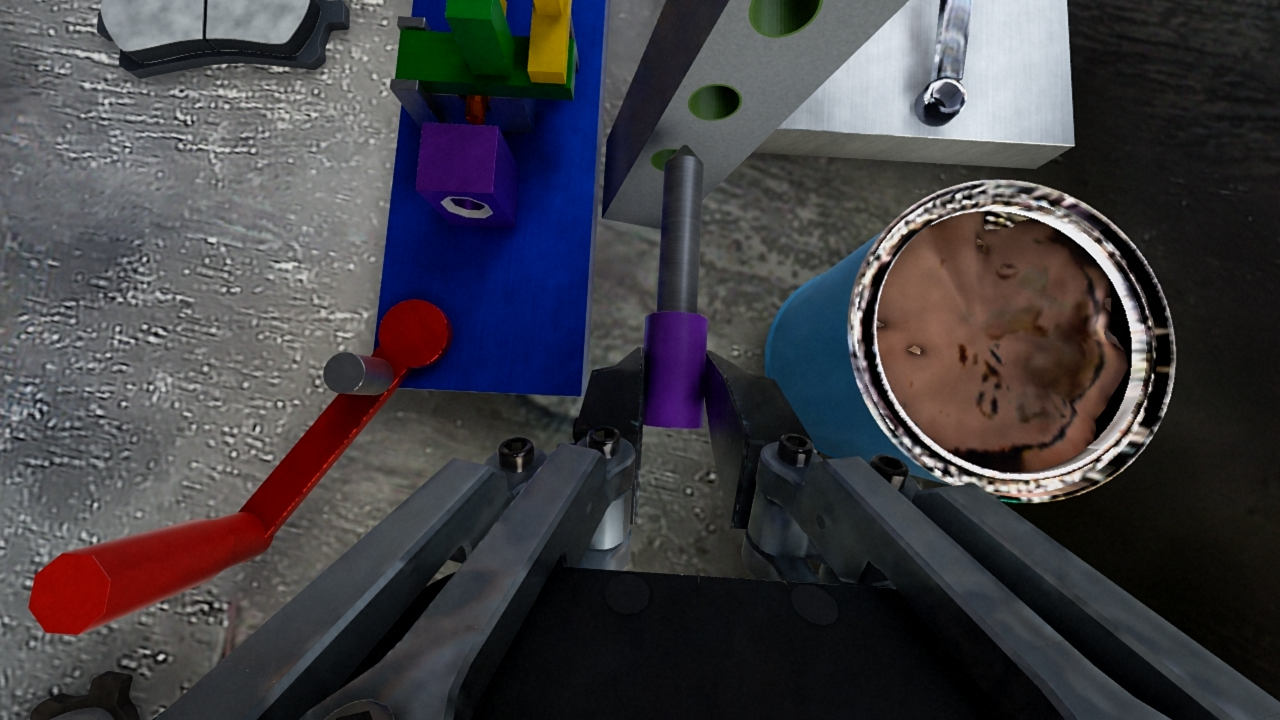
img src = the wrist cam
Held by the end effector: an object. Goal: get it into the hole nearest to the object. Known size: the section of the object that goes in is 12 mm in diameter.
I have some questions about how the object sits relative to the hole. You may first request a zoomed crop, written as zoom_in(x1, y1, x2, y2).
zoom_in(550, 0, 840, 290)
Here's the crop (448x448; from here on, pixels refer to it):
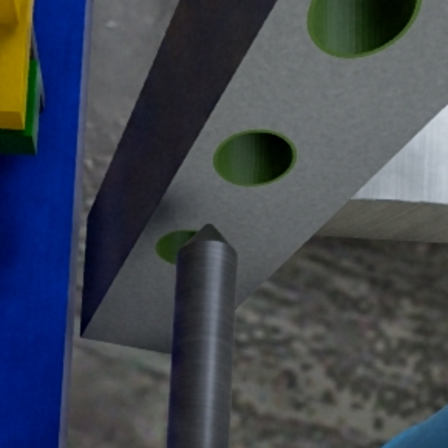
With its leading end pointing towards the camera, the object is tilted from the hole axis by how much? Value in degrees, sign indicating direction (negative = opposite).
1
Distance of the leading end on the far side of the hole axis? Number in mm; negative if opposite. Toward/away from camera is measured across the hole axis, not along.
3.6
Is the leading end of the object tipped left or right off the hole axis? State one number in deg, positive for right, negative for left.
0
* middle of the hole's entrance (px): [254, 159]
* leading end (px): [208, 226]
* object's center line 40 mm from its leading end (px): [198, 423]
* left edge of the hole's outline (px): [216, 160]
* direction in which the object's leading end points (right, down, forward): [0.06, -0.99, 0.09]
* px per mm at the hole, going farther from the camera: 3.6
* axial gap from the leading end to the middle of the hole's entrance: 11.3 mm
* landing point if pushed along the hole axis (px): [211, 173]
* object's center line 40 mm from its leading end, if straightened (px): [200, 422]
